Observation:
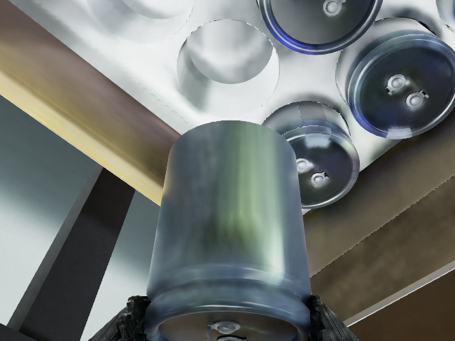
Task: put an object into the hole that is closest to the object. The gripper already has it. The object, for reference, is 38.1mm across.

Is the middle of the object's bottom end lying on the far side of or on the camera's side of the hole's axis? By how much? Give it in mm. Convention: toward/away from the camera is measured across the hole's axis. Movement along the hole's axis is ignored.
11.0 mm to the far side

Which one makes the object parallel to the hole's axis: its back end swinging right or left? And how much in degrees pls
1.2° left

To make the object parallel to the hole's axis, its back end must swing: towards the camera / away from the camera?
Towards

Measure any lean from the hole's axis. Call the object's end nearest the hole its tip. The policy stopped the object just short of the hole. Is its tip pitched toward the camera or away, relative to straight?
Its tip is pitched toward the camera.

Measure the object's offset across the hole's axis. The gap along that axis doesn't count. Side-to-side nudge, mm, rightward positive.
-3.6 mm

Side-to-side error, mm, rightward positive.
3.6 mm

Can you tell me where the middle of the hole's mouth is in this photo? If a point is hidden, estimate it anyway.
(227,71)

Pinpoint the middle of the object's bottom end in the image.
(232,162)

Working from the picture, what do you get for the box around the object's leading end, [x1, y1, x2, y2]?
[168, 117, 295, 198]

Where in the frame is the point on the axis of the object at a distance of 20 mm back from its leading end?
(230,219)

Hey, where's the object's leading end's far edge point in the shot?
(228,198)

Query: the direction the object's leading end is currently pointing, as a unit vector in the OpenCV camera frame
[0.01, -0.74, 0.68]

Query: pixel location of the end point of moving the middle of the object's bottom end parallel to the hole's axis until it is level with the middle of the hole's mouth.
(235,98)
